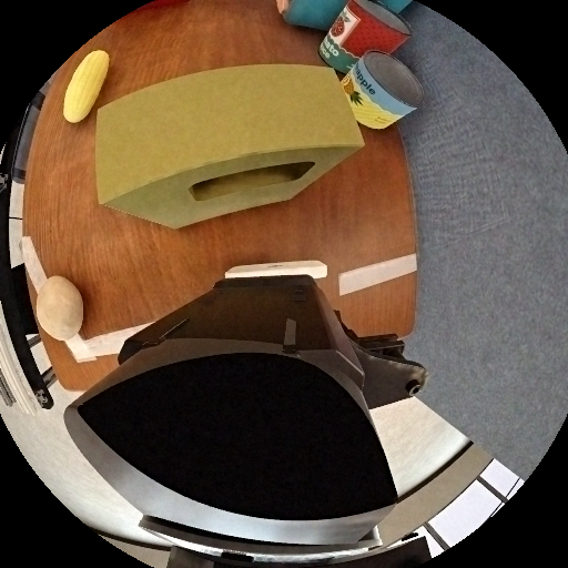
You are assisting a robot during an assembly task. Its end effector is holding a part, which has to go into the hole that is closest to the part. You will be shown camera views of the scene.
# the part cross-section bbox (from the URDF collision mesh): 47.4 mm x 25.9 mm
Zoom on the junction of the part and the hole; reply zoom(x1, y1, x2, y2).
zoom(100, 110, 330, 340)
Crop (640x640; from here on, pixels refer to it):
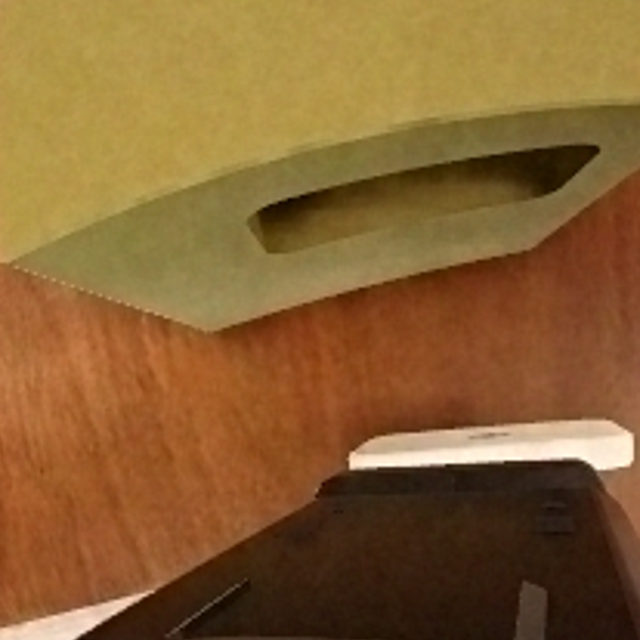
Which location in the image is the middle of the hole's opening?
(423, 197)
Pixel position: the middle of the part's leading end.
(489, 434)
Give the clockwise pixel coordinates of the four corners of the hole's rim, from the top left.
(238, 213), (612, 140), (552, 196), (271, 258)
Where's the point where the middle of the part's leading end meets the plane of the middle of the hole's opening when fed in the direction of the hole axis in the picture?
(436, 226)
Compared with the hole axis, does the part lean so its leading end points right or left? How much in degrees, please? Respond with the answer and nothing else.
10° right
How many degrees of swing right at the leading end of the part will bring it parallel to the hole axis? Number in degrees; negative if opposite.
-10
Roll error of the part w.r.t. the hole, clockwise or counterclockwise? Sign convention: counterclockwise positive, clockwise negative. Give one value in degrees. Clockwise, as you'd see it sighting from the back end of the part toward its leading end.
12
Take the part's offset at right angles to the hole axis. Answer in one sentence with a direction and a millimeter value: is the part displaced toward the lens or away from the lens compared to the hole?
It is displaced 20 mm away from the lens.
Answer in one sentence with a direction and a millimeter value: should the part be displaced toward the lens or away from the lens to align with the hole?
It should be displaced 20 mm toward the lens.
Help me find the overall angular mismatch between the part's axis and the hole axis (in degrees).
10
